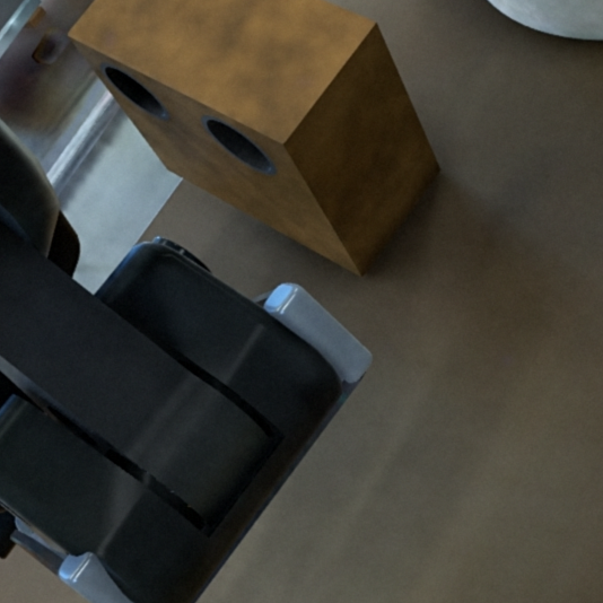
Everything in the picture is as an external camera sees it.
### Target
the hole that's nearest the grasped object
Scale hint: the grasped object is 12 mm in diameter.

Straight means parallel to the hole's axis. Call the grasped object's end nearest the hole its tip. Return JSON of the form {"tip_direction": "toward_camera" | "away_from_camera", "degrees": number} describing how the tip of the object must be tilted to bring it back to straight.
{"tip_direction": "toward_camera", "degrees": 4}
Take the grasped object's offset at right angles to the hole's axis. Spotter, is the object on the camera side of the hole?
Yes
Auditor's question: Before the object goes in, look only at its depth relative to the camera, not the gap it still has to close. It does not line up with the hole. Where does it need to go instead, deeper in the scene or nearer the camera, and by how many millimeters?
Deeper in the scene, 6.2 mm
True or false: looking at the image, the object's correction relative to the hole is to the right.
False
